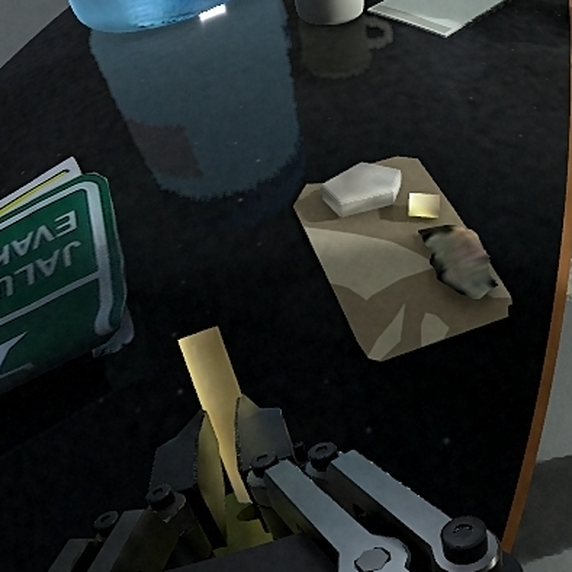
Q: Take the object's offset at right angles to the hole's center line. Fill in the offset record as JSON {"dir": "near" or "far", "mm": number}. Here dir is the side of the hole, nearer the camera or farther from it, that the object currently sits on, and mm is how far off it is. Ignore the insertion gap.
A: {"dir": "near", "mm": 3}

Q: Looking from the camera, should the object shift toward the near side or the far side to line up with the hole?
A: Far side
